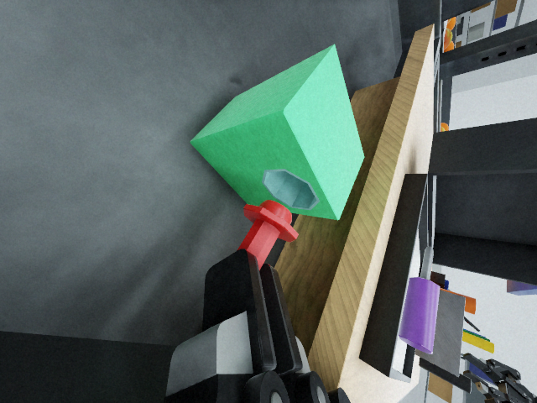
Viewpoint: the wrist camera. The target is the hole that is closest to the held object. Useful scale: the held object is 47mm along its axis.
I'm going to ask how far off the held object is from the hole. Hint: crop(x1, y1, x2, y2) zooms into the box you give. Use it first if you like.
crop(220, 100, 380, 260)
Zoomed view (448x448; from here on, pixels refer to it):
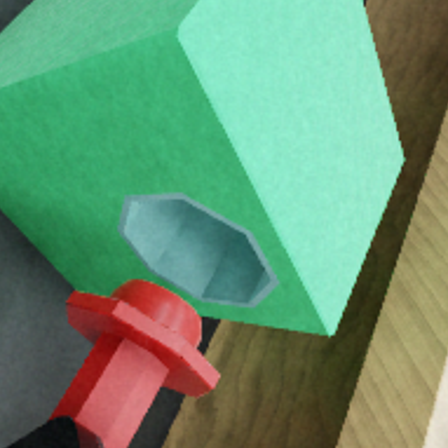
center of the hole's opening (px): (192, 254)

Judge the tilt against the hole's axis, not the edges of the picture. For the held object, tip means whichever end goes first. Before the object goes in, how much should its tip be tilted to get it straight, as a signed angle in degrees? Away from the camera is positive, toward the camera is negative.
+4°

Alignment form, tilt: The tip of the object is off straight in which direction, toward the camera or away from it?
The tip is off straight by 4° toward the camera.
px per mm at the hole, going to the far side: 2.5
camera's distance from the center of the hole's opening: 10.3 cm
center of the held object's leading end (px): (163, 304)
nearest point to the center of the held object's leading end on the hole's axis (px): (160, 309)
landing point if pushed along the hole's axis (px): (195, 248)
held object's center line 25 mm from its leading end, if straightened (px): (91, 426)

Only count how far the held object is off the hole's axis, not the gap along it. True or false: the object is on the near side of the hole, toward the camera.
True

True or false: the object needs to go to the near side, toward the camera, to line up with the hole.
False
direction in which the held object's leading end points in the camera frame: [0.49, -0.80, 0.34]
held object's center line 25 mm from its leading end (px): (91, 427)
